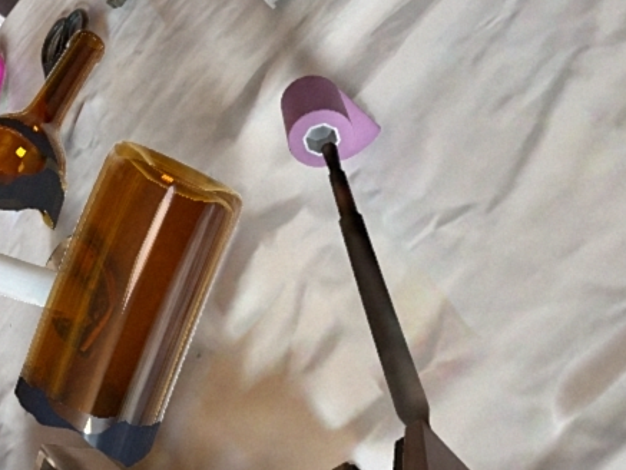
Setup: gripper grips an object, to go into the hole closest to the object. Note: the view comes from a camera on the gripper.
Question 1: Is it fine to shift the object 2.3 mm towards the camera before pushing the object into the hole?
Yes. It's already straight, so go ahead.
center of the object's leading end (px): (328, 148)
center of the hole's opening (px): (321, 139)
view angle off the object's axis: 34 degrees
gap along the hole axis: 3.7 mm
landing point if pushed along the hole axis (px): (327, 143)
